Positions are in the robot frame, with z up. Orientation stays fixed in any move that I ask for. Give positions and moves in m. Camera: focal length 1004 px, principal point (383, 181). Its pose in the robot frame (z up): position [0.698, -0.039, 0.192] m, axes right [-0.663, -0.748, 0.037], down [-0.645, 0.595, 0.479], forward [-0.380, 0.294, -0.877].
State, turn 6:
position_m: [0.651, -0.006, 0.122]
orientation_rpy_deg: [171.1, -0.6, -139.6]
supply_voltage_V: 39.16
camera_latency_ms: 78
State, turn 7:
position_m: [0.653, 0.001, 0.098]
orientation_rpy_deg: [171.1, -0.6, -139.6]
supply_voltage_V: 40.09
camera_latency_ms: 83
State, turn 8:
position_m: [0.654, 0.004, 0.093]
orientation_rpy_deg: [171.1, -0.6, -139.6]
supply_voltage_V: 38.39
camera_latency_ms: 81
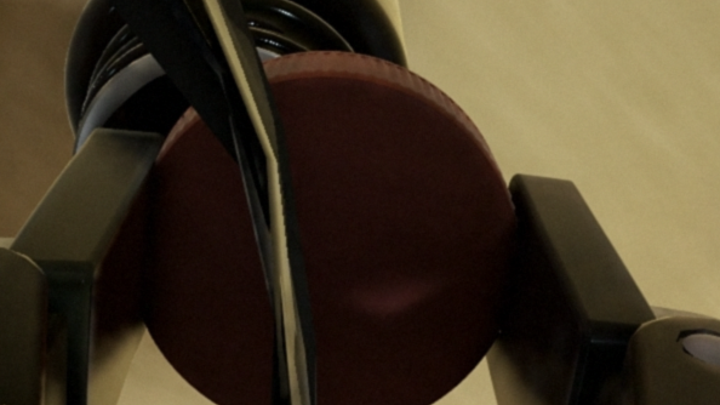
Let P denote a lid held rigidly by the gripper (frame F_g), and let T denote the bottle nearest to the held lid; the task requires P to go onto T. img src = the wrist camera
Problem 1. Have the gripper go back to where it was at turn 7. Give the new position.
[0.653, 0.001, 0.098]

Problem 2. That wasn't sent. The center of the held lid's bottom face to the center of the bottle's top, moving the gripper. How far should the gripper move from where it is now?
[0.010, 0.007, -0.007]
